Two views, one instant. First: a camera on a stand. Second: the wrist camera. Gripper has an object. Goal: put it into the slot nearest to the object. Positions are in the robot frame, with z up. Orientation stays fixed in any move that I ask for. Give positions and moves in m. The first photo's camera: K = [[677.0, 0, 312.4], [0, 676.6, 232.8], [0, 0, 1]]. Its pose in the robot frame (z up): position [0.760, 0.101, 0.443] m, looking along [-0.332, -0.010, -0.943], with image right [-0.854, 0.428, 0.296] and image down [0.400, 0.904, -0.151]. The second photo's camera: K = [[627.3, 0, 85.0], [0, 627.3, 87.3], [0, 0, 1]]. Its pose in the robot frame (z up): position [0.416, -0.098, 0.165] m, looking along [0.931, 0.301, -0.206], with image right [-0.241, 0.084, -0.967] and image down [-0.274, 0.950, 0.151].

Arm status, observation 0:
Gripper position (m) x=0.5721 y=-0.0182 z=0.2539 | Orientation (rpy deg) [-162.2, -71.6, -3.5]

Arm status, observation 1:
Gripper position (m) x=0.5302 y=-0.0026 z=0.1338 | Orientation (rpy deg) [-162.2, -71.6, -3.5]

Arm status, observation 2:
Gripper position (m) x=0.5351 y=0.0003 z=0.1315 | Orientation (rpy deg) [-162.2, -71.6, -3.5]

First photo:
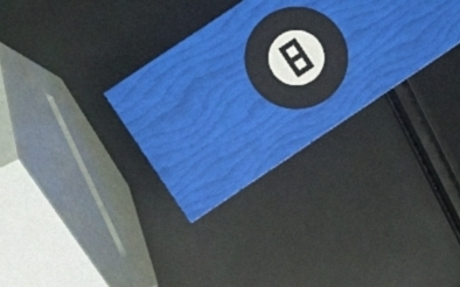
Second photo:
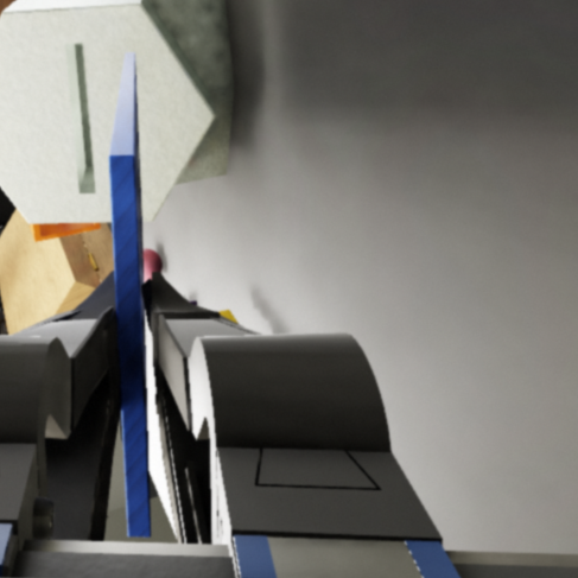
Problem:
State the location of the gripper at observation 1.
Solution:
x=0.5302 y=-0.0026 z=0.1338
